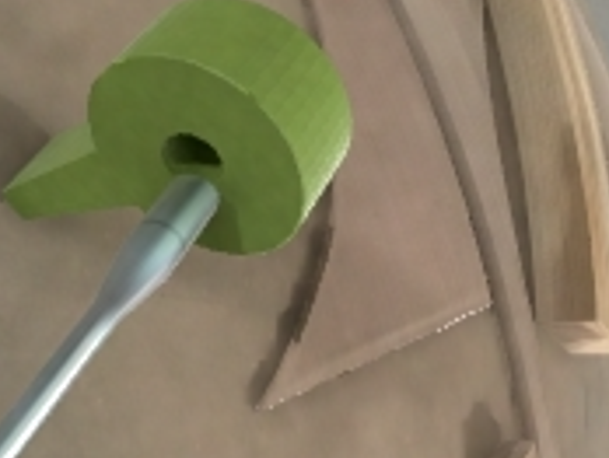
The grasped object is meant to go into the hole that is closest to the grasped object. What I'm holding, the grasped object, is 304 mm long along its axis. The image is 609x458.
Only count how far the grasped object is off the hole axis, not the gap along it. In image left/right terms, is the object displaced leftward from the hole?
No
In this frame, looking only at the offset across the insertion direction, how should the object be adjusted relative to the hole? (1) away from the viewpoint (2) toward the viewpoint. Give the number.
2
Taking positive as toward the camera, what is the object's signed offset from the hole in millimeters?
-4 mm
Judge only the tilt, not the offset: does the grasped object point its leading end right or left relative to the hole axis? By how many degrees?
0°
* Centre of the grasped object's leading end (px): (194, 194)
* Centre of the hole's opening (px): (191, 161)
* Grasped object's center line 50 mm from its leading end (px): (96, 320)
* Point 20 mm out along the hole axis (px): (155, 205)
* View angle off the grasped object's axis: 48°
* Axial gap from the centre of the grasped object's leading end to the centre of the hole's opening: 5 mm
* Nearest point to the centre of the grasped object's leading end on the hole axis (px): (182, 172)
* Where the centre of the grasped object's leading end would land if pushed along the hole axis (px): (204, 182)
